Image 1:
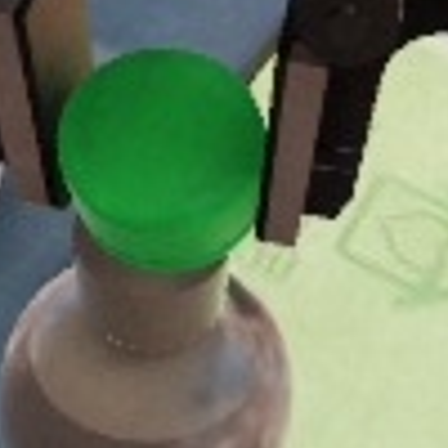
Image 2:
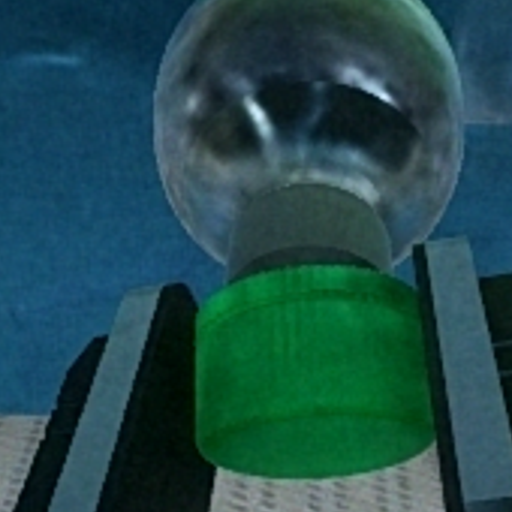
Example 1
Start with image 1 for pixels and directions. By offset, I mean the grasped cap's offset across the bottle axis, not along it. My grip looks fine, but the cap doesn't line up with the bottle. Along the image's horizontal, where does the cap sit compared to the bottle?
To the right of it.
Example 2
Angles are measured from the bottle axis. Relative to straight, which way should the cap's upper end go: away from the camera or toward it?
Its upper end should go away from the camera.
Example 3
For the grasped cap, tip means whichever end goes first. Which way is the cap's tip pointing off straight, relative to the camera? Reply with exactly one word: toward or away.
away
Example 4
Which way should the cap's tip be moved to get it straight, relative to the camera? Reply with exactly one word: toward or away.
toward
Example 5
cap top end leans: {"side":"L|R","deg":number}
{"side":"L","deg":6}
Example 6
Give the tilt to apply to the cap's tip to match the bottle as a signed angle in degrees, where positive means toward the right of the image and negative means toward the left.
-6°
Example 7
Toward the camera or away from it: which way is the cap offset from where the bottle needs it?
Away
